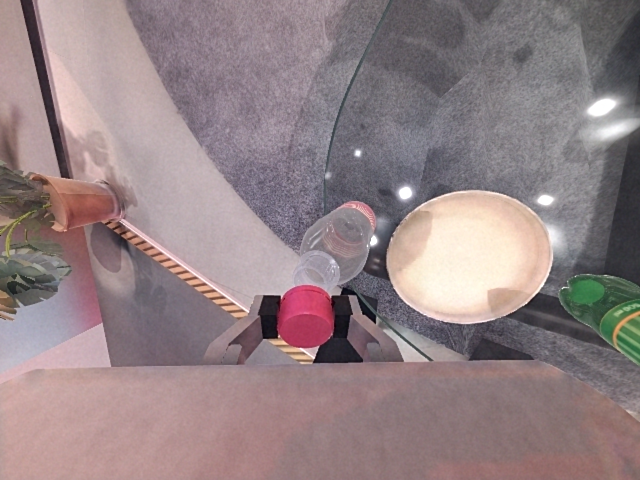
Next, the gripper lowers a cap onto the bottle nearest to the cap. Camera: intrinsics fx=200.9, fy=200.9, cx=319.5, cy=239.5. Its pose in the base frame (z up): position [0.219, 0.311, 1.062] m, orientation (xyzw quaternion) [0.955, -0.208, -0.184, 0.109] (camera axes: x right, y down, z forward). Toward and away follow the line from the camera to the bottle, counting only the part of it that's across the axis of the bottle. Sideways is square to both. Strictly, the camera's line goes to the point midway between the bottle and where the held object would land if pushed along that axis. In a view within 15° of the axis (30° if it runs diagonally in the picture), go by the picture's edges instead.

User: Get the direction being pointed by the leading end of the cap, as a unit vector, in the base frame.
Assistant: [-0.22, 0.32, -0.92]

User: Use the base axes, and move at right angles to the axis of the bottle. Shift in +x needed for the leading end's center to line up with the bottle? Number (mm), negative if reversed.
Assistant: 1.5

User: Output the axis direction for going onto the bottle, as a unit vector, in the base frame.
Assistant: [0.00, 0.00, -1.00]

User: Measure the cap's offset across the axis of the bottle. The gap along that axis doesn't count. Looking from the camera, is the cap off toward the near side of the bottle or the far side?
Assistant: Far side

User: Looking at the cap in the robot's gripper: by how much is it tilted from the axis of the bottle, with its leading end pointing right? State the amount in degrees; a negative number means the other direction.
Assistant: -23

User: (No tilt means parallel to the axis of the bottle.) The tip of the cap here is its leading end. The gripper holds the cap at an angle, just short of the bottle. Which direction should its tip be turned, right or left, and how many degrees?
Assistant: Right, 23 degrees

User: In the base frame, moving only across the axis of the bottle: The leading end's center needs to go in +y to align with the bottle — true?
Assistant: yes

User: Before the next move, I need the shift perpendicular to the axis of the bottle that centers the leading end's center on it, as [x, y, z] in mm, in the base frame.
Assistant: [1.5, 8.1, 0.0]

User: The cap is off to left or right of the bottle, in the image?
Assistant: Right

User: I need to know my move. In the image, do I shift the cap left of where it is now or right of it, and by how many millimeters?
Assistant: Left of it, 6.1 mm
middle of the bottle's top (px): (309, 283)
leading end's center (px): (306, 304)
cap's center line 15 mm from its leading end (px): (306, 325)
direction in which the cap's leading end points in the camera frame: [-0.05, -0.47, 0.88]
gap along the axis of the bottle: 11.3 mm
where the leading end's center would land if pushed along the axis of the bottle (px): (312, 294)
